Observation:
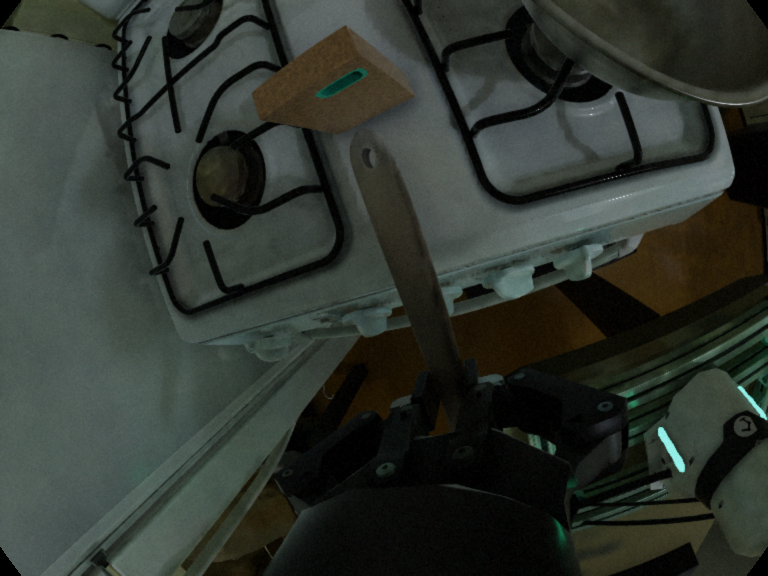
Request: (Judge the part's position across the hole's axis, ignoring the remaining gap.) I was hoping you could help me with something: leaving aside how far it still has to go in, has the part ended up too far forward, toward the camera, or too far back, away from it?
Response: back
